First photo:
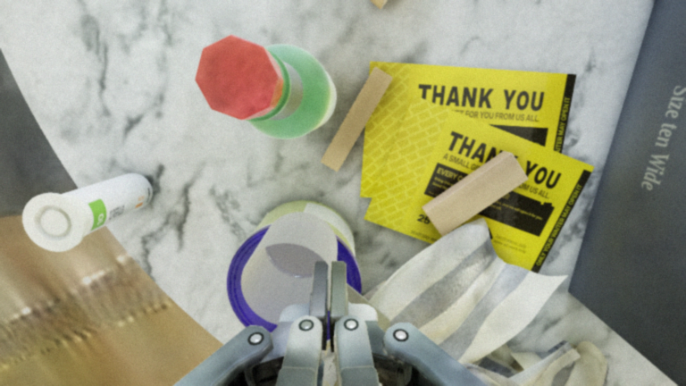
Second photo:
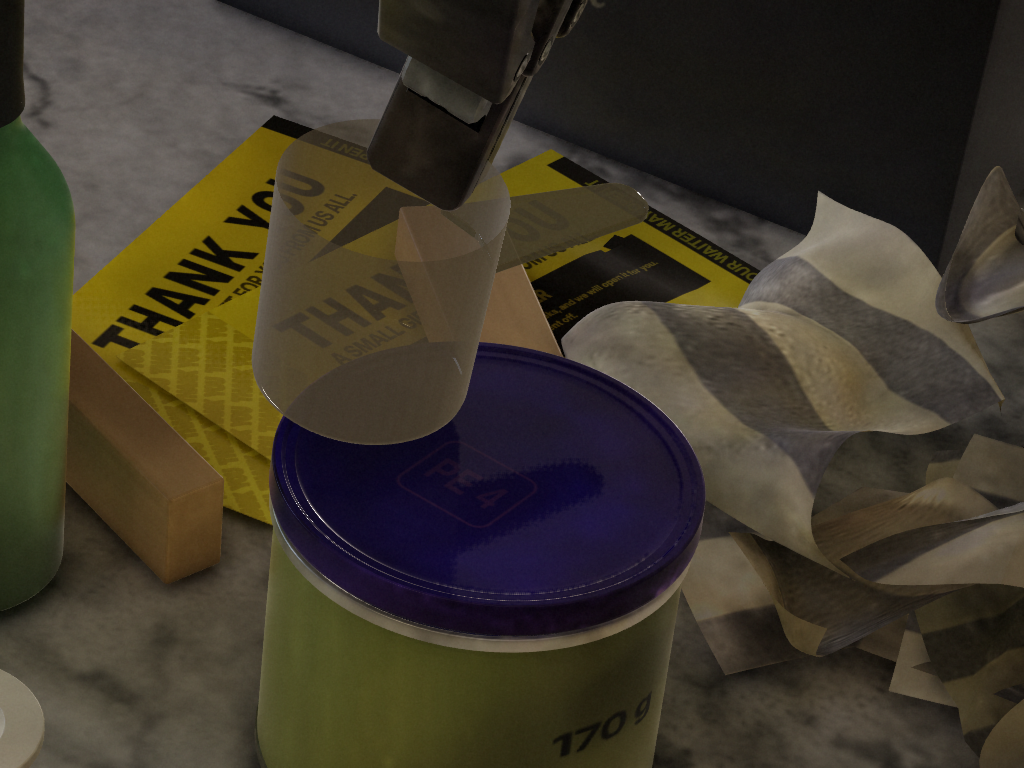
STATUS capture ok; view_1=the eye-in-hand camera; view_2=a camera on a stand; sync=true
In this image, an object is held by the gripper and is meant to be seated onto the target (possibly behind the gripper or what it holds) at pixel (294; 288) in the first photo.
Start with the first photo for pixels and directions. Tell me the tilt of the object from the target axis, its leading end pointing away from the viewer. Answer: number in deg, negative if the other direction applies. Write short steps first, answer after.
If it were straight, the object would be seen about 21° from end-on
It's seen about 26° from end-on
Its back end leans 26 - 21 = 5° away from the viewer, so its leading end points toward the viewer
Final answer: -5

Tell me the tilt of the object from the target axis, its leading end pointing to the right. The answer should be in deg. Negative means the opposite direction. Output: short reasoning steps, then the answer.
Leading end at [301, 244]
30 mm back along its center line: [293, 268]
If it were straight, that would be at [295, 264]
The difference has a component of 0.6 px to the left
At about 1.9 px/mm, that's 0.6 / 1.9 = 0.3 mm
Its back end leans asin(0.3 / 30) = 1° that way, so its leading end points to the right
Final answer: 1

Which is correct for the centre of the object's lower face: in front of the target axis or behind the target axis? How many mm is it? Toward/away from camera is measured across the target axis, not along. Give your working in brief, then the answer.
The first photo: leading end at [301, 244], target at [294, 288]
The second photo: leading end at [358, 379], target at [489, 469]
Let g be the gap along the axis, d the offset away from the first photo's camera, and s the offset to the right in the first photo
s ≈ -3.0 mm
In the first photo it looks -25.6 mm out along the axis: 0.47 g + 0.88 d + 0.01 s = -25.6
In the second photo it looks 14.4 mm out along the axis: 0.8 g - 0.33 d + 0.49 s = 14.4
Solving: g = 6.4 mm, d = -32.5 mm
Final answer: in front, 32.5 mm
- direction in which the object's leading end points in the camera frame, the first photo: [0.03, -0.29, 0.96]
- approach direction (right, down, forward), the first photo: [0.00, -0.22, 0.98]
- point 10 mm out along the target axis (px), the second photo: [495, 428]
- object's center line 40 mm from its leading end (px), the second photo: [387, 220]
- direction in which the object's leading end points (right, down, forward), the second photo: [-0.17, 0.77, 0.62]
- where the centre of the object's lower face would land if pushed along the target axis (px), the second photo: [355, 405]
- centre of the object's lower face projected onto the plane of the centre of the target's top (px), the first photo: [302, 241]

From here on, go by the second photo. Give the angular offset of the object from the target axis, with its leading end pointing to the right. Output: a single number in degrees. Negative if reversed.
-3

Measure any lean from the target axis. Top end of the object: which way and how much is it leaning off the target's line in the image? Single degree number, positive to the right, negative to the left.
3°

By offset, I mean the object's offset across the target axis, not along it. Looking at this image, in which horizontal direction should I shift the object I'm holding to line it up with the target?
To the right.
